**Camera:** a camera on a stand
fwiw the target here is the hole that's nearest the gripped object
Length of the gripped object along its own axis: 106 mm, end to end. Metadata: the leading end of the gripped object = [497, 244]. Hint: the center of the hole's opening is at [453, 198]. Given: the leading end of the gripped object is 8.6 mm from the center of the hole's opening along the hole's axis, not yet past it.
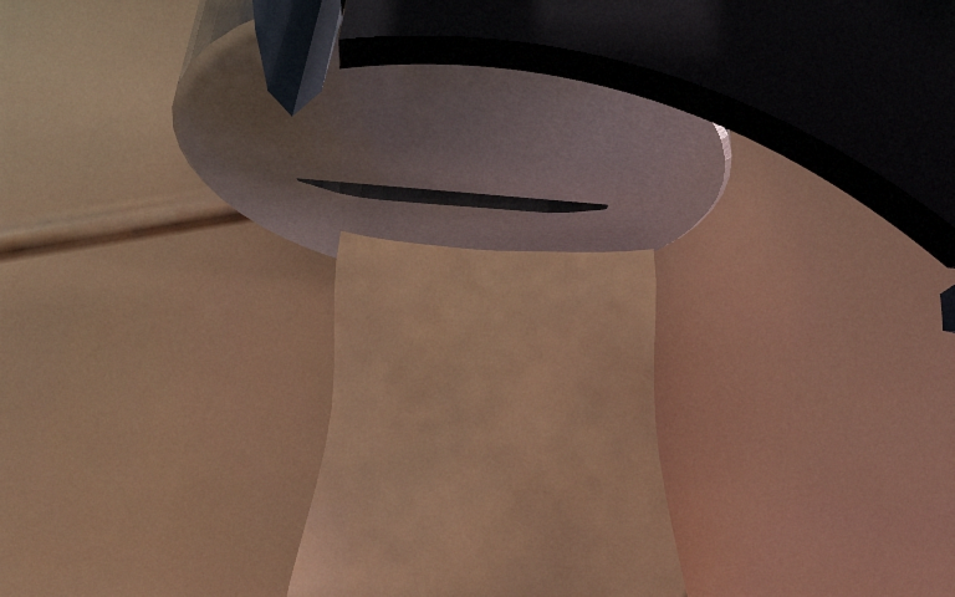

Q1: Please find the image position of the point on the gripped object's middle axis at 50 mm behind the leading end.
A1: [484, 535]

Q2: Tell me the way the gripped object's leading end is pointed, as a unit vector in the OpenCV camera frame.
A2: [0.05, -0.90, 0.44]

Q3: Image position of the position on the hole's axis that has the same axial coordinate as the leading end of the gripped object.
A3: [449, 241]

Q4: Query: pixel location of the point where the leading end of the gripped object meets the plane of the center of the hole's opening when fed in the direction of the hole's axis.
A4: [500, 201]

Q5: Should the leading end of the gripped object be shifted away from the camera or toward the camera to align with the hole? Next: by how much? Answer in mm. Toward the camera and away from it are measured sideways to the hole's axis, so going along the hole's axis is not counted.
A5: Away, 0.3 mm

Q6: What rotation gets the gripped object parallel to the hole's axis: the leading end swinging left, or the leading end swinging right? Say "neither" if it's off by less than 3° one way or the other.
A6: neither

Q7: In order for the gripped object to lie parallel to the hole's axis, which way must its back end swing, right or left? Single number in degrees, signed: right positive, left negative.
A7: -0.4

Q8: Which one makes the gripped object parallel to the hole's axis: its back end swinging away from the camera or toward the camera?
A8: Away

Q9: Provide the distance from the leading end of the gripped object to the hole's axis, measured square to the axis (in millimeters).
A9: 8.9 mm
